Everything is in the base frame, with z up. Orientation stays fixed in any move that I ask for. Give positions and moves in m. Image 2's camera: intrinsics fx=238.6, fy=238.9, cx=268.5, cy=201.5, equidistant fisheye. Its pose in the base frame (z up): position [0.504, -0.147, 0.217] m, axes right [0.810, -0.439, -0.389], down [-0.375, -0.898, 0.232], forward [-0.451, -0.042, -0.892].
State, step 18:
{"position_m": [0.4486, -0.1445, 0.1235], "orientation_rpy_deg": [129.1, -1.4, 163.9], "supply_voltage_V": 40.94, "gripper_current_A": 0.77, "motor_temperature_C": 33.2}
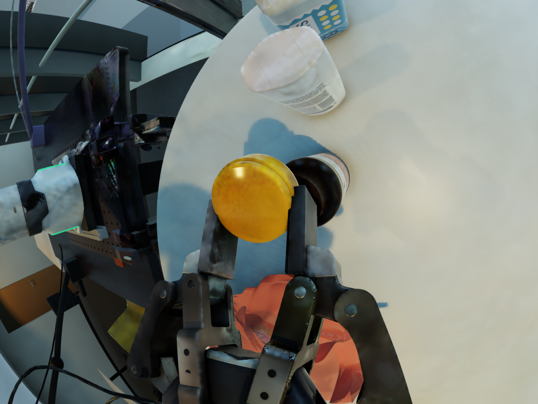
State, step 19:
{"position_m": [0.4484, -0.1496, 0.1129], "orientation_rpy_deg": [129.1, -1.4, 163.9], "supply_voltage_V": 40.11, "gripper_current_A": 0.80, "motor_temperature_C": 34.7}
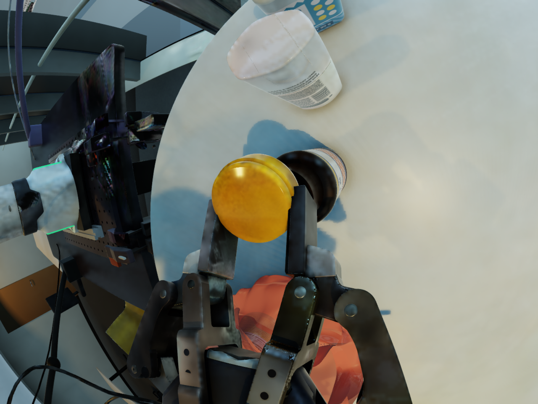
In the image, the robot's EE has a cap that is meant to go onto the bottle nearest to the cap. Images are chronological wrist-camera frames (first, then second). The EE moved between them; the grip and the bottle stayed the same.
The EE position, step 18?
[0.4486, -0.1445, 0.1235]

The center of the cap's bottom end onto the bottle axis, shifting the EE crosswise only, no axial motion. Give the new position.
[0.4543, -0.1575, 0.1129]
